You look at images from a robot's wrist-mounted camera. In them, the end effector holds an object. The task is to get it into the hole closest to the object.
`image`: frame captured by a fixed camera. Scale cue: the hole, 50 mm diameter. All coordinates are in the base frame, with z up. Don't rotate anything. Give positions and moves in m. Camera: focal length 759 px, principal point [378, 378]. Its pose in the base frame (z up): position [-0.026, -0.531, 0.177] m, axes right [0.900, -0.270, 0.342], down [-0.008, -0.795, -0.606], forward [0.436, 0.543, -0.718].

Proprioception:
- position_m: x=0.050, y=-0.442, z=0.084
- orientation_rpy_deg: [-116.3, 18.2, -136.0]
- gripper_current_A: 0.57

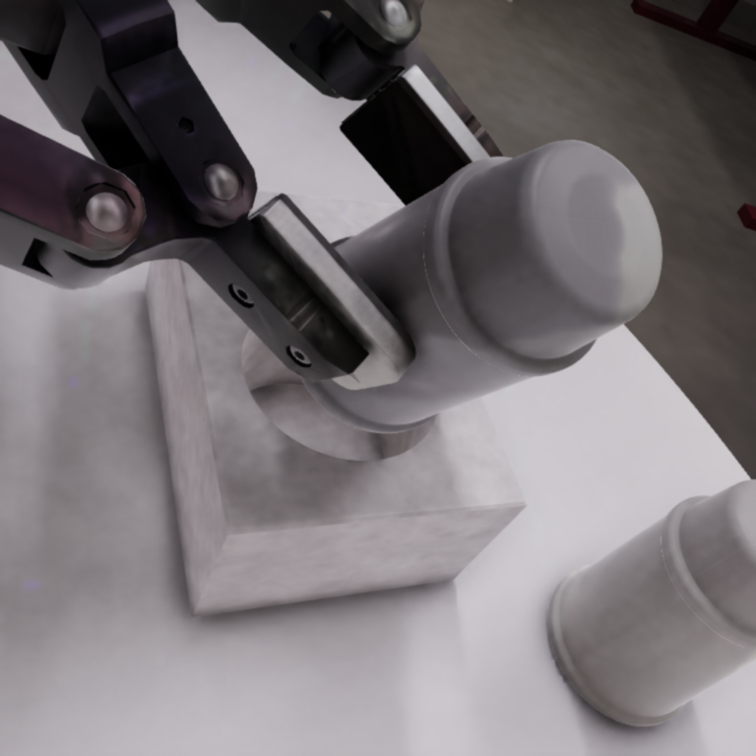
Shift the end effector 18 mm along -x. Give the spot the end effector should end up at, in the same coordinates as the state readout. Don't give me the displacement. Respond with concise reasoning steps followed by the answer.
Now at x=0.050, y=-0.442, z=0.084
Move by x=-0.018, y=0.000, z=0.000
x: 0.050 - 0.018 = 0.032
y: -0.442 + 0.000 = -0.442
z: 0.084 + 0.000 = 0.084
=> x=0.032, y=-0.442, z=0.084
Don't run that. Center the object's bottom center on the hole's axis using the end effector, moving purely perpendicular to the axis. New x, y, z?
x=0.049, y=-0.439, z=0.084
